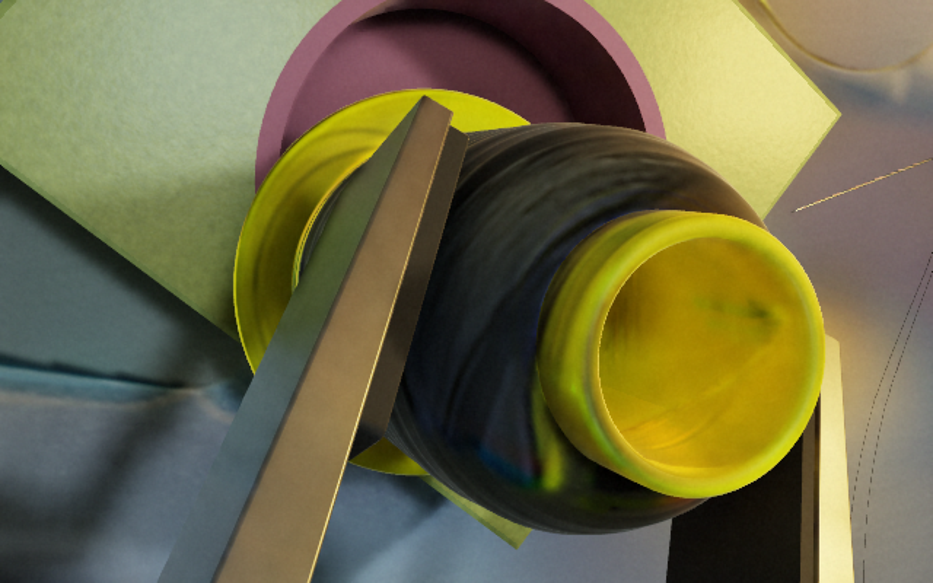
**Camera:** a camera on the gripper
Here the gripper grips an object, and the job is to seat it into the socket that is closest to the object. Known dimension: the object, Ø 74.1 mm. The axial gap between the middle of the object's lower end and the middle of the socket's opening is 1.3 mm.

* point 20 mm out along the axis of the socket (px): (512, 185)
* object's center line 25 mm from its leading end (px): (472, 295)
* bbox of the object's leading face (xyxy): [233, 89, 604, 473]
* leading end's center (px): (430, 284)
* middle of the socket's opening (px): (476, 184)
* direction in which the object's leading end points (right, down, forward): [-0.32, -0.08, 0.95]

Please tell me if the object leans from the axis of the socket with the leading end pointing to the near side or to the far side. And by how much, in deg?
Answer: 0°

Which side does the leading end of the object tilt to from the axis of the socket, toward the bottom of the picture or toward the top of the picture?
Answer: down

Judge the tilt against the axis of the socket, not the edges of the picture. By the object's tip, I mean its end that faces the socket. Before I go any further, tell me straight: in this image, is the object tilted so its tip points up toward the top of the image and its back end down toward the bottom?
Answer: No

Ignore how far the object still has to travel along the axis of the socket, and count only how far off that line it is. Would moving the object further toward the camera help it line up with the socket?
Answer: No
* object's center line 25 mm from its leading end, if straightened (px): (471, 299)
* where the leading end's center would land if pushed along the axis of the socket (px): (428, 283)
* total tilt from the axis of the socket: 2°
